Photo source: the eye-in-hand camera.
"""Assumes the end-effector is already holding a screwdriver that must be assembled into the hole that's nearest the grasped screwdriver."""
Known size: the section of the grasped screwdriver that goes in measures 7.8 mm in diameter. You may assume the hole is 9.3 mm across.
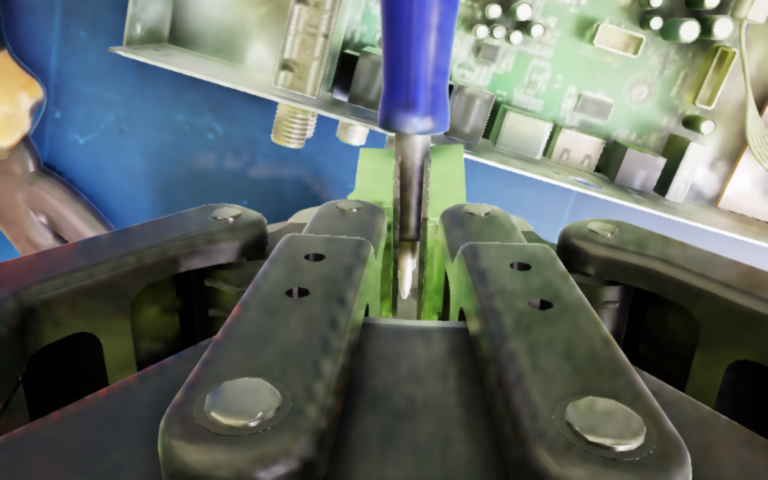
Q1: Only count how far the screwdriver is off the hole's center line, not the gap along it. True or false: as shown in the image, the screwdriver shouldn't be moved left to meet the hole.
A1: True
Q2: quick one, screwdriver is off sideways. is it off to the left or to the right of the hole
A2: to the left
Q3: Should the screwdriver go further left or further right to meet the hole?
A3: right
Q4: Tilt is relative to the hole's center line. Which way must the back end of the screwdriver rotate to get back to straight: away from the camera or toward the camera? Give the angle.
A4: Toward the camera, 7°
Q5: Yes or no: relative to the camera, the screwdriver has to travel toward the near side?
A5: No
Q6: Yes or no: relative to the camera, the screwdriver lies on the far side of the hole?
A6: No
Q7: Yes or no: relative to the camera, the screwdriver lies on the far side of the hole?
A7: No
